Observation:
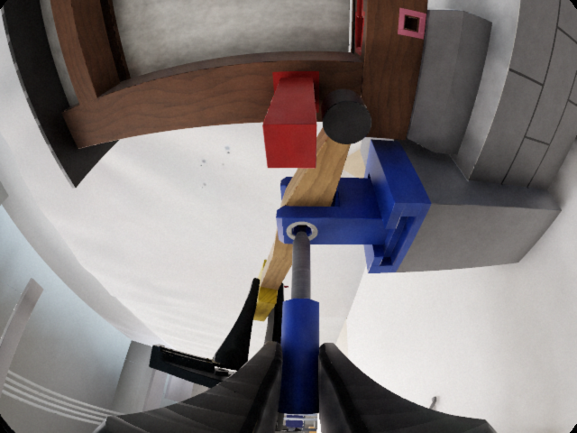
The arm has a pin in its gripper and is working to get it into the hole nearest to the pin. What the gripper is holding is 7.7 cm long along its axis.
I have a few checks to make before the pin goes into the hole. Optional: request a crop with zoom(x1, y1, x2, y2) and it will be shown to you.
zoom(250, 210, 350, 310)
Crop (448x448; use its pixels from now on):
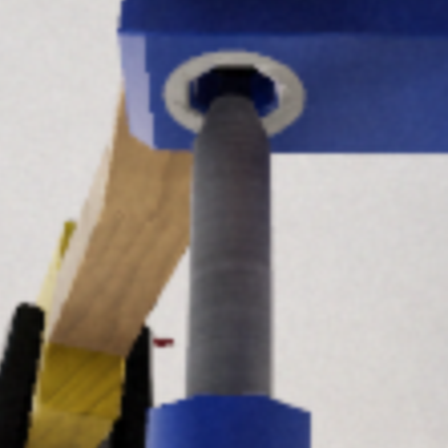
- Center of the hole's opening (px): (233, 97)
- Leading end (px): (232, 105)
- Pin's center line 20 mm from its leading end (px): (230, 278)
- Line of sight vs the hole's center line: 51 degrees
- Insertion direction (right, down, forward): [0.05, -0.73, 0.68]
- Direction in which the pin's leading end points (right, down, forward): [0.04, -0.78, 0.63]
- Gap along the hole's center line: 0.18 cm
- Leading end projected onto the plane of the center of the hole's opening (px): (232, 92)
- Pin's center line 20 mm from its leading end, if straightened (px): (228, 271)
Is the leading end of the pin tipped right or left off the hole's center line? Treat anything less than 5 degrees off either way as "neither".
neither
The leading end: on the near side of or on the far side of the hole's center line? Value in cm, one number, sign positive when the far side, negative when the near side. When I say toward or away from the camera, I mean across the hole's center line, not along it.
-0.08
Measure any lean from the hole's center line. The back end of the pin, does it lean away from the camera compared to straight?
Yes
